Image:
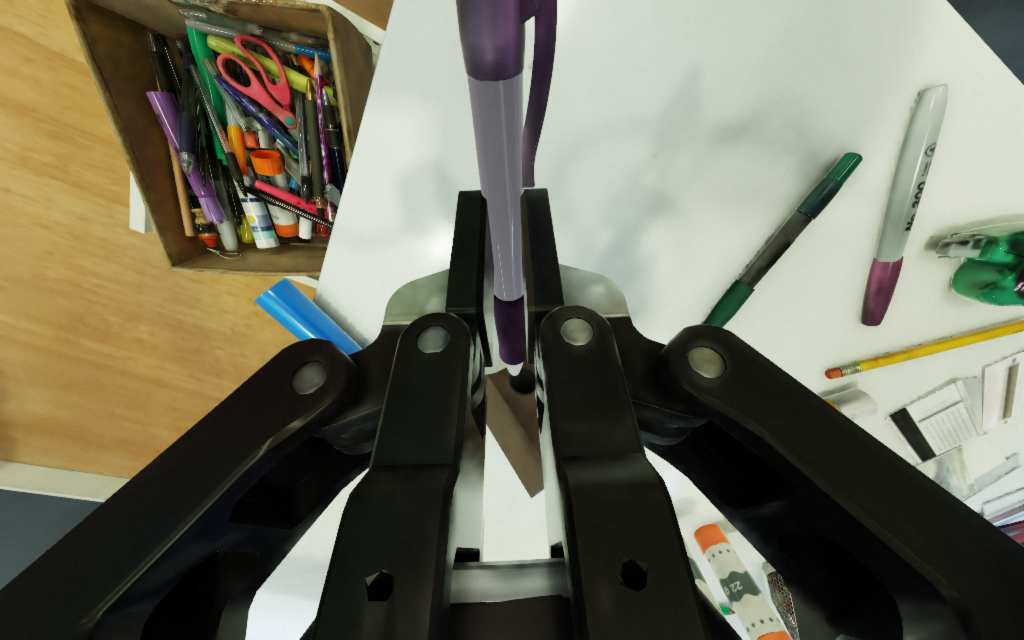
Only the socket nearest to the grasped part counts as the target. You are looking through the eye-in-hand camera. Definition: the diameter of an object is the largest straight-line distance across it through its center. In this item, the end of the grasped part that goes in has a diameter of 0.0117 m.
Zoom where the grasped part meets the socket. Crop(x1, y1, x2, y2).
crop(470, 310, 580, 420)
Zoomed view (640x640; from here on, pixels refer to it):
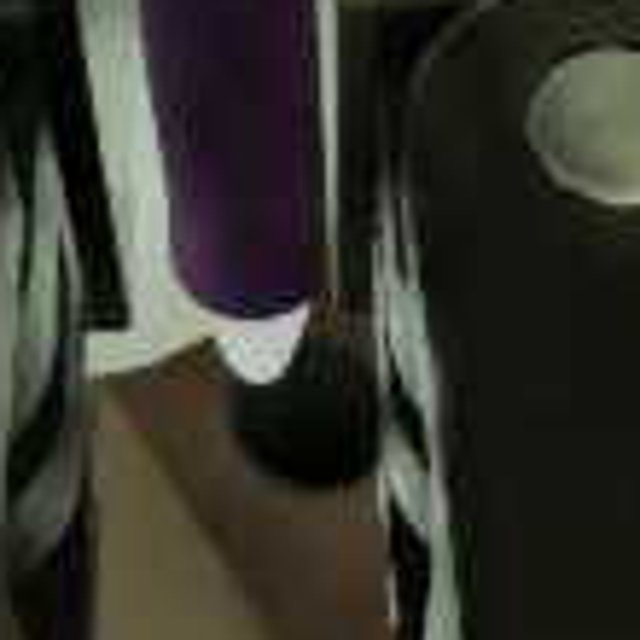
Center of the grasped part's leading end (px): [259, 359]
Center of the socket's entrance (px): [314, 415]
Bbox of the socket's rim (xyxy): [235, 345, 393, 488]
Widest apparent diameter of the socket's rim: 161 px
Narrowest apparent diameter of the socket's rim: 140 px
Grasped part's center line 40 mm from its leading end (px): [238, 30]
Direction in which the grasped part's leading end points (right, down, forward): [0.04, 0.62, 0.79]
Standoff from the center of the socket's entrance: 2.8 mm
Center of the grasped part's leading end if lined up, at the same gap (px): [320, 397]
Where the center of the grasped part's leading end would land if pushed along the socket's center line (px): [254, 378]
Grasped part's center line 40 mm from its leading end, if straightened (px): [345, 22]

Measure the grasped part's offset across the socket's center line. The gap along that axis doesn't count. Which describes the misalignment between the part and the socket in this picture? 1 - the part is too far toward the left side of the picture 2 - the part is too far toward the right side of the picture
1

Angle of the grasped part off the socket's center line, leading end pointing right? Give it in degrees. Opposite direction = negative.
+9

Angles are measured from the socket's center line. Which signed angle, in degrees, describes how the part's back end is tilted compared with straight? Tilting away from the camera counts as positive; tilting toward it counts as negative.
-4°

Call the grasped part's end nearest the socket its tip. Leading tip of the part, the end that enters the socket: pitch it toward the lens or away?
Toward the lens

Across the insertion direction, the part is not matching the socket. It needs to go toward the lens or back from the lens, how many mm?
Toward the lens, 1.7 mm.
